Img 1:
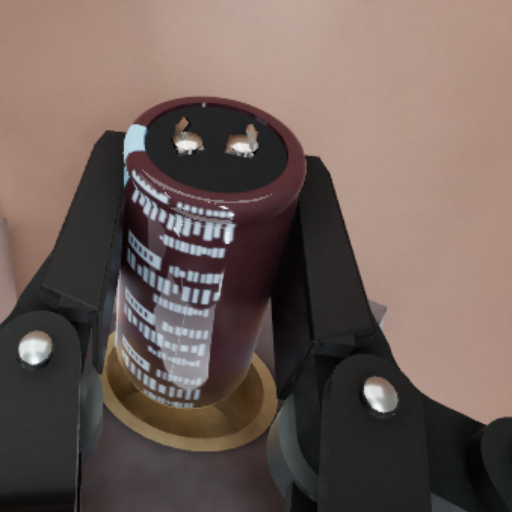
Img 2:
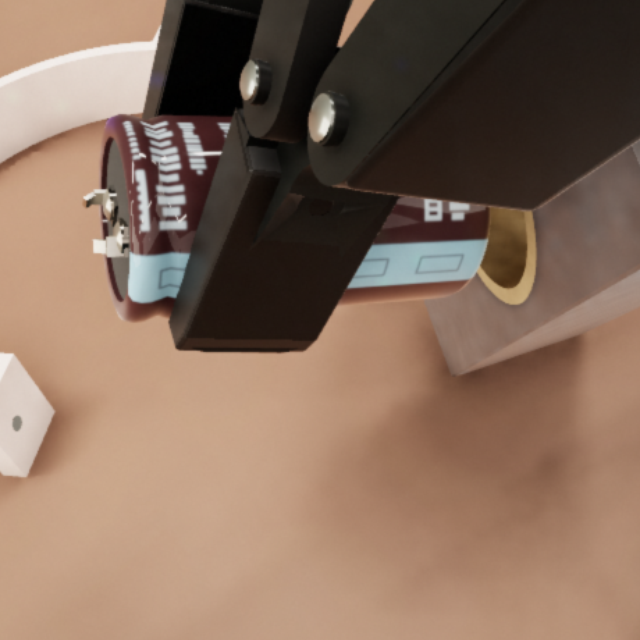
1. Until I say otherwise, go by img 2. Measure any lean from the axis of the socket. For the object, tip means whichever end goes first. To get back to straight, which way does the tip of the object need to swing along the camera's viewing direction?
Toward the camera

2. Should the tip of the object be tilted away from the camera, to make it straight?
No

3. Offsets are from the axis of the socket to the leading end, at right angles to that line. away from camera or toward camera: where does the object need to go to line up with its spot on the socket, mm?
away from camera, 1 mm

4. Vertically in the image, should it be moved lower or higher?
Higher

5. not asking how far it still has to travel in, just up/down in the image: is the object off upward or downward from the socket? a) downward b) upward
a

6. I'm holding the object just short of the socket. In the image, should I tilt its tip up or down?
Up

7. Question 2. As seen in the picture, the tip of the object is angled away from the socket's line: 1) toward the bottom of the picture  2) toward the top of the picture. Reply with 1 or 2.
1

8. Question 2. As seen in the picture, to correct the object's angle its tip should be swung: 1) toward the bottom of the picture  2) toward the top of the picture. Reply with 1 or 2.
2
